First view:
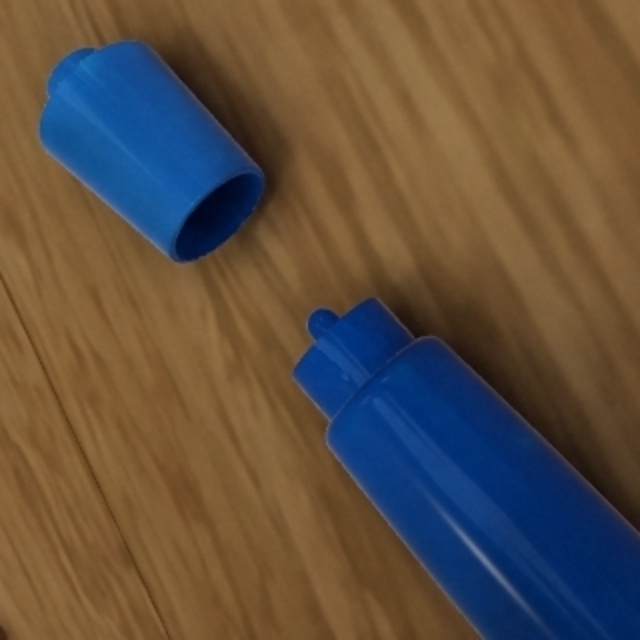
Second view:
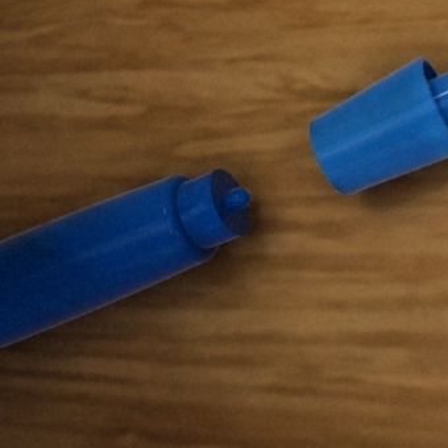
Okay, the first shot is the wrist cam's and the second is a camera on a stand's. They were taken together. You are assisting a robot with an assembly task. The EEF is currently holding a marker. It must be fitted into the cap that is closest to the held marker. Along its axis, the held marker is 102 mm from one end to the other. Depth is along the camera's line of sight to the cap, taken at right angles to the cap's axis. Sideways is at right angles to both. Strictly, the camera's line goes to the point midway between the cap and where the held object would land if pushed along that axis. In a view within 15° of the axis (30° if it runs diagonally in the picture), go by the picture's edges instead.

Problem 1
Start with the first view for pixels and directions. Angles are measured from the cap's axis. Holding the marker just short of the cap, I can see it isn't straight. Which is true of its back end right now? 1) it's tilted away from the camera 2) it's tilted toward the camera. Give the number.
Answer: 1

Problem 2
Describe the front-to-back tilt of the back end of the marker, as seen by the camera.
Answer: Leaning away from the camera

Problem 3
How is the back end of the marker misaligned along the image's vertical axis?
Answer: Tilted down

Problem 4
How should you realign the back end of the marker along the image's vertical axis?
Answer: Tilt it up

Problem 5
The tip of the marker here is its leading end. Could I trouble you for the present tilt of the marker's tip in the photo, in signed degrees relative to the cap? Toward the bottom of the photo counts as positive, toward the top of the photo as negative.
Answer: -3°
